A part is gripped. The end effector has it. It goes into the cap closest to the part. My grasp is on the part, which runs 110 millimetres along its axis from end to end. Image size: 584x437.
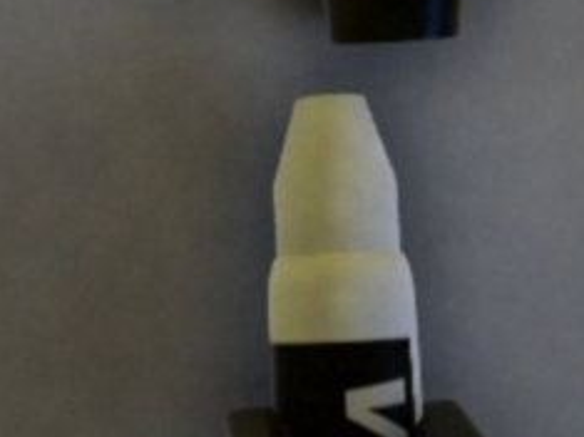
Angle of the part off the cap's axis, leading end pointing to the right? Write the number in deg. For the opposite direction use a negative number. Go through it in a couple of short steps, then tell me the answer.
Leading end at (329, 99)
30 mm back along its center line: (343, 351)
If it were straight, that would be at (339, 343)
The difference has a component of 5.0 px to the right
At about 8.4 px/mm, that's 5.0 / 8.4 = 0.6 mm
Its rear end leans asin(0.6 / 30) = 1° that way, so its leading end points to the left
=> -1

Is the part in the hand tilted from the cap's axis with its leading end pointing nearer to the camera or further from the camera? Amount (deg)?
further, 12 degrees

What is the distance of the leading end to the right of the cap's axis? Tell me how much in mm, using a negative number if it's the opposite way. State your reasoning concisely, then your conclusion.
Leading end at (329, 99), cap at (393, 37)
Gap along the axis ≈ 6.8 mm
Pushed straight in, it lands at (327, 41)
Its miss has a component of 66.7 px to the left
Scale that way ≈ 8.56 px/mm
Offset = 66.7 / 8.56 = 7.8 mm
=> -7.8

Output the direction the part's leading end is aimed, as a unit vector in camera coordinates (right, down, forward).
[-0.05, -1.00, 0.05]

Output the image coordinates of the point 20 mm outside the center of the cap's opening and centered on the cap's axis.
(399, 203)

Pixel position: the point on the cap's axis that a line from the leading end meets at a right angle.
(395, 94)
